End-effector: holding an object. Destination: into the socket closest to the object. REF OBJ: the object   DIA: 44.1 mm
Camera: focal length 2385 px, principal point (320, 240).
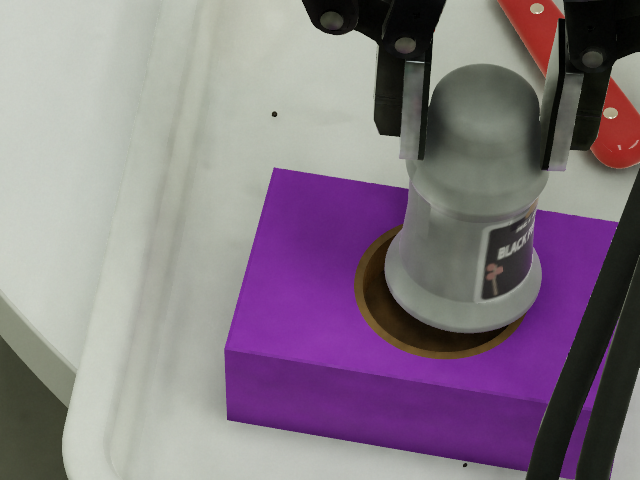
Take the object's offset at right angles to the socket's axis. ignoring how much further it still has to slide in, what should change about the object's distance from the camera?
make it closer

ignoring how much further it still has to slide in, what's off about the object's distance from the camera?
it's too far

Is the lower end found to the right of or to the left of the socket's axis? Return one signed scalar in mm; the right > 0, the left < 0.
5.4

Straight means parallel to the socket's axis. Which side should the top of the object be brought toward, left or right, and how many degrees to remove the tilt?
Left, 2°

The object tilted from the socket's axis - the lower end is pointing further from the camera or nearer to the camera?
nearer
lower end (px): (462, 275)
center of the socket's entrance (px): (442, 286)
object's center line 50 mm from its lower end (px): (479, 150)
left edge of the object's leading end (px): (384, 266)
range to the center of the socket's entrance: 67.5 cm
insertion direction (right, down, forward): [-0.01, 0.61, 0.79]
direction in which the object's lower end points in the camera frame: [-0.04, 0.67, 0.74]
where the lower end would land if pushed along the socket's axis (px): (461, 285)
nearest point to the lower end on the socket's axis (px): (443, 276)
